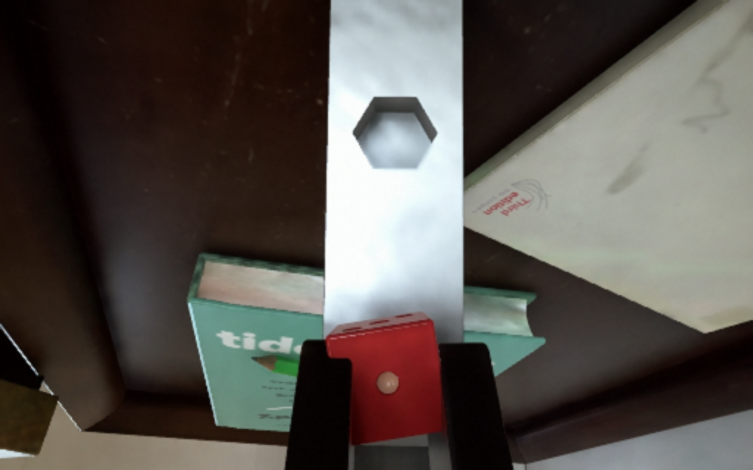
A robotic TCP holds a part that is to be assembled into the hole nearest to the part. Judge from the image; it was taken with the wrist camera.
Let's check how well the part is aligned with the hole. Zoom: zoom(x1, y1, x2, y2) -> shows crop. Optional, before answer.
zoom(190, 180, 480, 470)
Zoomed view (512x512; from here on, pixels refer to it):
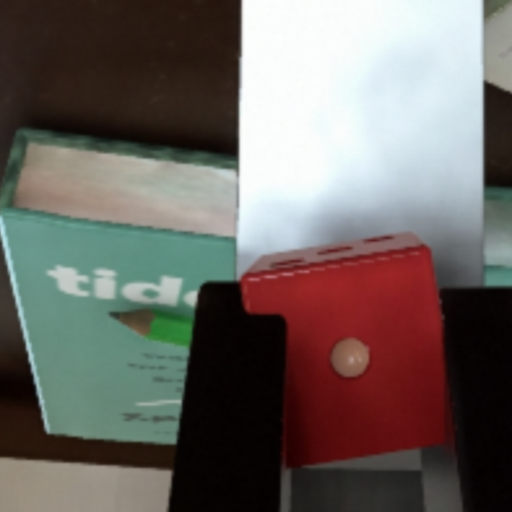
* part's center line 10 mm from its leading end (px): [349, 345]
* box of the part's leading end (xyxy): [257, 229, 441, 416]
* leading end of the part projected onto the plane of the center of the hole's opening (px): [348, 309]
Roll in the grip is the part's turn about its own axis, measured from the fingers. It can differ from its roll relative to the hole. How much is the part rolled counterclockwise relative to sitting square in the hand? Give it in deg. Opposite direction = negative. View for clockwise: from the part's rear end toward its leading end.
9.4
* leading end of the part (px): [348, 322]
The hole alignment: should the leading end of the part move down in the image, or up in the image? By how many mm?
down, 7.6 mm
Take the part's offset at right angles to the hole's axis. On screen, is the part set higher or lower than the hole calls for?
higher
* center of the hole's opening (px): [357, 387]
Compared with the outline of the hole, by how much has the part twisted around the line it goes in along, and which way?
Anticlockwise, 9.9°.
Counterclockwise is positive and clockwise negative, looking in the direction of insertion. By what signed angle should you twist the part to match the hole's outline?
-9.9°
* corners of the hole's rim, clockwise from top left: [279, 304], [437, 307], [437, 470], [277, 467]
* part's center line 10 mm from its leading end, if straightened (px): [349, 344]
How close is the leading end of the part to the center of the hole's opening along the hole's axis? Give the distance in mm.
Hard to tell from nearly end-on: probably 0 to 10 mm. A look from the side would settle it.
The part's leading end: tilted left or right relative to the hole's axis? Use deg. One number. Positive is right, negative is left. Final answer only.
0.0
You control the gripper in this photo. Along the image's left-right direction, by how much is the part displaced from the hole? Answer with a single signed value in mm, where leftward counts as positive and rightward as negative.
+0.9 mm
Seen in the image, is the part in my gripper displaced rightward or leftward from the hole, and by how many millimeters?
Leftward, 0.9 mm
